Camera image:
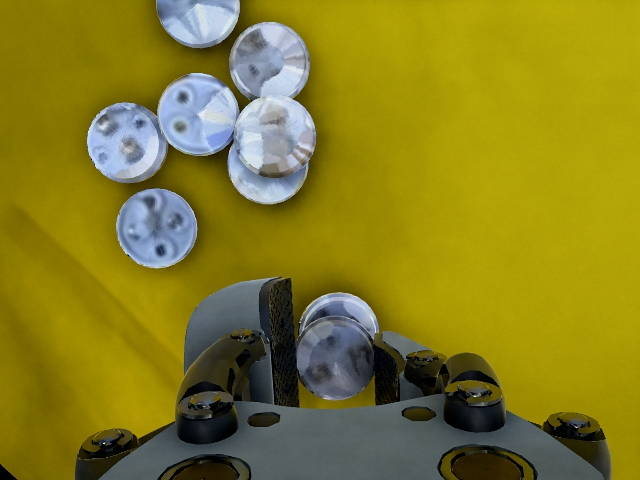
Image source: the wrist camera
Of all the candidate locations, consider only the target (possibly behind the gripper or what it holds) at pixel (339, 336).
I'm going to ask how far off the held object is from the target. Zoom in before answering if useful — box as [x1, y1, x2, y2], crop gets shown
[240, 240, 430, 430]
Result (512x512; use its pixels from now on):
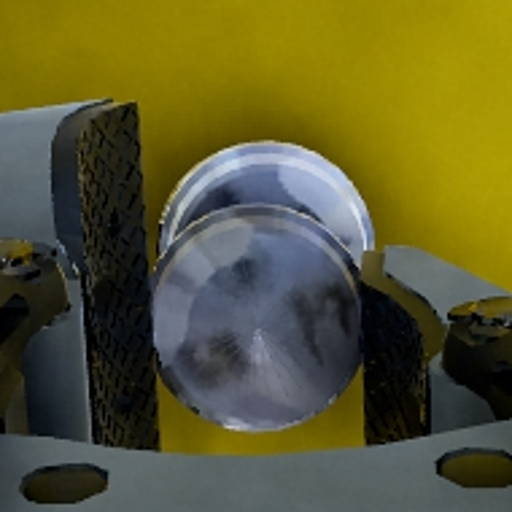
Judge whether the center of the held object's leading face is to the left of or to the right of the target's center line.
left
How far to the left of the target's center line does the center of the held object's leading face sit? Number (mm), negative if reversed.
1.9
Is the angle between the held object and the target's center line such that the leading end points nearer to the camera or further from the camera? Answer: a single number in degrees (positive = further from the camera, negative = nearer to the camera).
3
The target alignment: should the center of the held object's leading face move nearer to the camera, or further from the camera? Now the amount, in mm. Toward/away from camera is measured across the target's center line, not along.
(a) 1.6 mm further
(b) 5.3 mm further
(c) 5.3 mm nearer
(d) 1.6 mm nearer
c
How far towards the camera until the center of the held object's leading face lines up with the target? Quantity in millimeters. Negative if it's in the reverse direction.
5.3
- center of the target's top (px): (268, 259)
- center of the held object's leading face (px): (256, 313)
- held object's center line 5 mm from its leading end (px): (256, 324)
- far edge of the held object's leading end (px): (264, 423)
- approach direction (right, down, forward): [0.01, -0.10, 1.00]
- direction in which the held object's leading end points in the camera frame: [0.01, -0.04, 1.00]
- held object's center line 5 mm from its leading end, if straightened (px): (257, 326)
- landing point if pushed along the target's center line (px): (255, 304)
